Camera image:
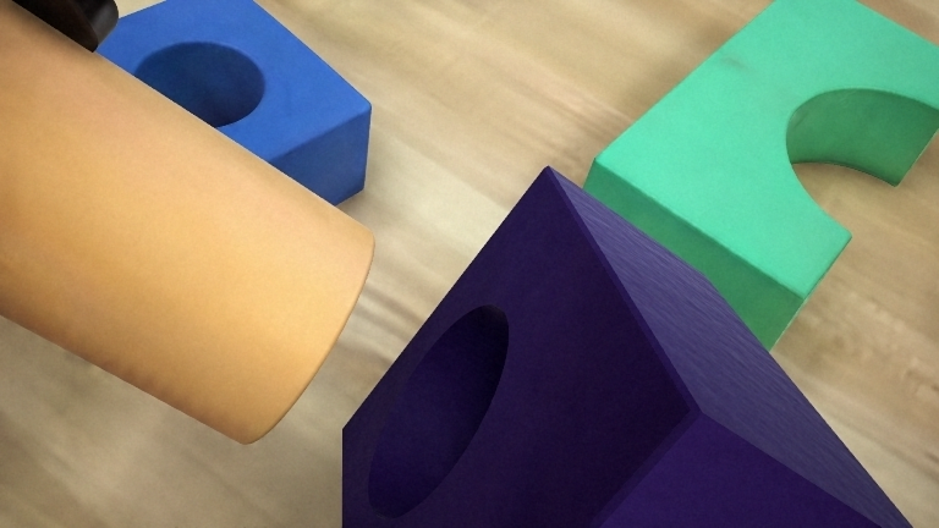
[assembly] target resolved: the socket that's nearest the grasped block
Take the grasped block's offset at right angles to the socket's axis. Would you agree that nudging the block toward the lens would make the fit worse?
Yes
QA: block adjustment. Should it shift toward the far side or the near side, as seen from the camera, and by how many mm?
Far side, 6 mm
